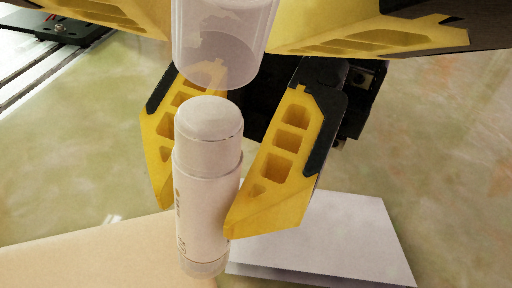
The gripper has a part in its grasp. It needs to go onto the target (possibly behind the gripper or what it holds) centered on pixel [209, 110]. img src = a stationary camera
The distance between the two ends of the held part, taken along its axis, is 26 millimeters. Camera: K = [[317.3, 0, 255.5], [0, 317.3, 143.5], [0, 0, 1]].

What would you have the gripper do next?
Tilt the part's rear end 4 deg to the left and 16 deg away from the viewer, pivoting on its leading end. Shift the part 1.8 mm to the left and 4.3 mm toward the viewer. Then push it straight on.
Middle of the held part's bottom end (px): (216, 58)
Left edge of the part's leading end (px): (172, 52)
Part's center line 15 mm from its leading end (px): (223, 13)
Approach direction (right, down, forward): [-0.11, 0.74, 0.66]
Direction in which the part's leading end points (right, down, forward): [-0.21, 0.53, 0.82]
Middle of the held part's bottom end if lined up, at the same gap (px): (210, 64)
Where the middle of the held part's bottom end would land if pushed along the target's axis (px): (215, 102)
